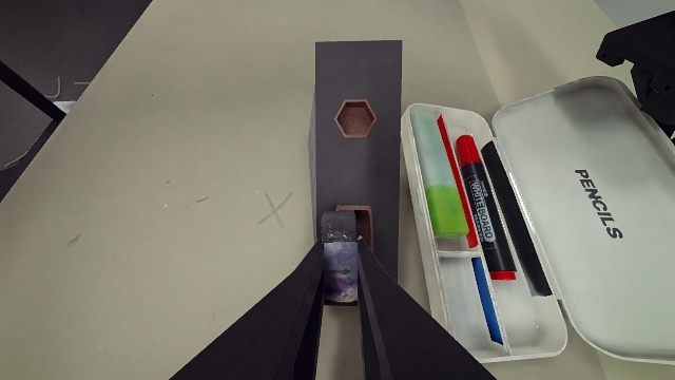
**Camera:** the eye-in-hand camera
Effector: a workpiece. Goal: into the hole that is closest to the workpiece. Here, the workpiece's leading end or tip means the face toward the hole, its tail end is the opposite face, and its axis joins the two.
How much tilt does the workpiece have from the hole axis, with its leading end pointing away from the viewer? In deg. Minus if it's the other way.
0
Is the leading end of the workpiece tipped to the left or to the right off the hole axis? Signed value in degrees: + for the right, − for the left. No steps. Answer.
0
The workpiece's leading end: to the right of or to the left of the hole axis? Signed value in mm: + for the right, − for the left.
-6.7
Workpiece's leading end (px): (341, 249)
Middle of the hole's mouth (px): (354, 250)
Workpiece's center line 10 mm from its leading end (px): (341, 256)
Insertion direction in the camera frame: [0.04, -0.07, 1.00]
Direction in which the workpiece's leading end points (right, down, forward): [0.04, -0.07, 1.00]
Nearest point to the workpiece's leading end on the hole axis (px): (354, 251)
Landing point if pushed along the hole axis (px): (341, 248)
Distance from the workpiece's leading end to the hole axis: 6.8 mm
